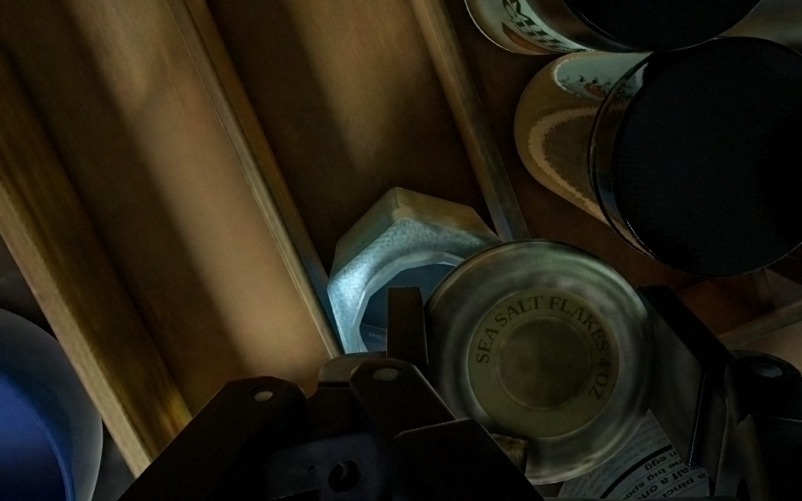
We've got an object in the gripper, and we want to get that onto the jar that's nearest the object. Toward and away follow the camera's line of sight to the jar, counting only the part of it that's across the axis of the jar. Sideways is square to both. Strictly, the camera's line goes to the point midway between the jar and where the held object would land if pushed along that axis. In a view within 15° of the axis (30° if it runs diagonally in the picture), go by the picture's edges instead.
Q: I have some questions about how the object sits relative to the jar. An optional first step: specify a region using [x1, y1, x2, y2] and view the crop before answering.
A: [240, 1, 740, 501]
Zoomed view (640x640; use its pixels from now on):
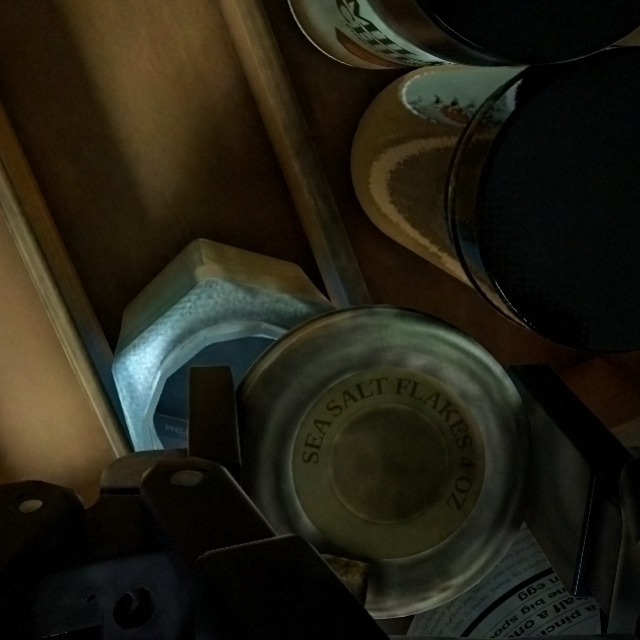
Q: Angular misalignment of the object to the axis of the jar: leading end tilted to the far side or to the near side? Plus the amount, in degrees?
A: 9 deg to the far side
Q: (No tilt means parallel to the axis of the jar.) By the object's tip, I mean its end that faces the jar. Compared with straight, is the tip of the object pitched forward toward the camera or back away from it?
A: The tip is pitched back away from the camera.
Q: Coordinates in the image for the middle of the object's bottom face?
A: [373, 458]
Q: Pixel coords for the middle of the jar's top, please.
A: [251, 433]
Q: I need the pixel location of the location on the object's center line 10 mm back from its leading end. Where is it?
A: [386, 472]
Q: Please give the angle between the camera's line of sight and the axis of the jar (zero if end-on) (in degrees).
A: 21
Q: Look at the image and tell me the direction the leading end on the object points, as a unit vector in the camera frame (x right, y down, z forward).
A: [-0.04, -0.08, 1.00]
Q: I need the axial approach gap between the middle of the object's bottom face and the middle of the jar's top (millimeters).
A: 32
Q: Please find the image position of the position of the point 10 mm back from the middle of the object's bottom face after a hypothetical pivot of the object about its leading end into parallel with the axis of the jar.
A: [388, 482]
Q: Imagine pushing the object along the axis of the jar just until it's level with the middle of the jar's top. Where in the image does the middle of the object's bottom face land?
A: [335, 397]
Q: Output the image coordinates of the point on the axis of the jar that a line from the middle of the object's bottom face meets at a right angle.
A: [273, 500]
